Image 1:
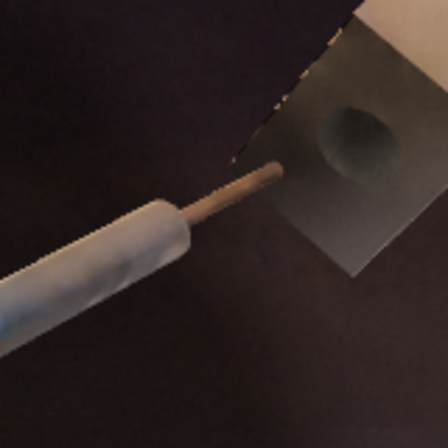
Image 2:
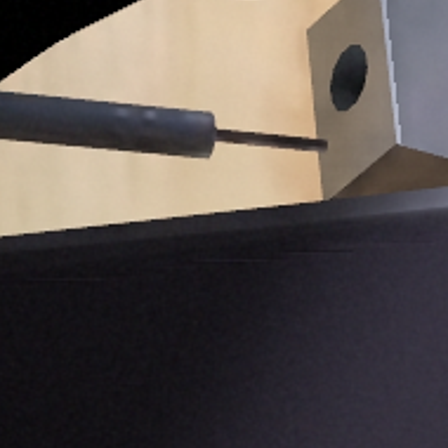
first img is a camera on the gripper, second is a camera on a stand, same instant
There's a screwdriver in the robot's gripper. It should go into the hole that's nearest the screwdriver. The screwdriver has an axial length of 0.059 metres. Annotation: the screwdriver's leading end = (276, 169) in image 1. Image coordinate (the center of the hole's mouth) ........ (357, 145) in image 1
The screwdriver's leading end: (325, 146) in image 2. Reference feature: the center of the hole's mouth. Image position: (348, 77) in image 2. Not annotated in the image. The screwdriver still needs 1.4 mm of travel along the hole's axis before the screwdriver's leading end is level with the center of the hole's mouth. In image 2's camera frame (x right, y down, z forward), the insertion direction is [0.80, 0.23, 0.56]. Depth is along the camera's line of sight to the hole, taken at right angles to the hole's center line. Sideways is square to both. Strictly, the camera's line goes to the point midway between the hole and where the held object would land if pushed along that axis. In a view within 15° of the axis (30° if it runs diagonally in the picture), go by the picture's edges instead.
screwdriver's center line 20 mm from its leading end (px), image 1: (122, 251)
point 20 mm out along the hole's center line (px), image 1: (248, 275)
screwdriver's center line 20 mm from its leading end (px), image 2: (163, 130)
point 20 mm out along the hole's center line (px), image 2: (205, 37)
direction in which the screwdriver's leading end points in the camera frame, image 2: [0.92, 0.10, 0.38]
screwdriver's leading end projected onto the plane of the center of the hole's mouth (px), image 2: (335, 148)
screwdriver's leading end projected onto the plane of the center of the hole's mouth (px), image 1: (283, 161)
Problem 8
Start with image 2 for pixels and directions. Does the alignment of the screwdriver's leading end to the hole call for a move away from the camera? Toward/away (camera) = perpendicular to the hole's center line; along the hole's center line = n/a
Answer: yes
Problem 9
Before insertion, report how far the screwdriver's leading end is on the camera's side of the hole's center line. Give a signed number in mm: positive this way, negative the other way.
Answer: 1.5
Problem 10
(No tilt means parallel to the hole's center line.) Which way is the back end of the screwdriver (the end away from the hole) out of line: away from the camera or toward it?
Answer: Away from the camera
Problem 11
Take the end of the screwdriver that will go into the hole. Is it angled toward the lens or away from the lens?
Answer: Toward the lens
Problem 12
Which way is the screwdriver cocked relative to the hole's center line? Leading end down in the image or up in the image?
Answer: up
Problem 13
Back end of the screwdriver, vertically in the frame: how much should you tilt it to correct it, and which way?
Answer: 9.1°, up
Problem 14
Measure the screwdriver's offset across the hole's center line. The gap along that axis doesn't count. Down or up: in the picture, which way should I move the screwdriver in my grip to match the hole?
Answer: up
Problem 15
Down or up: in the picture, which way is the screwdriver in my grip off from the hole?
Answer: down
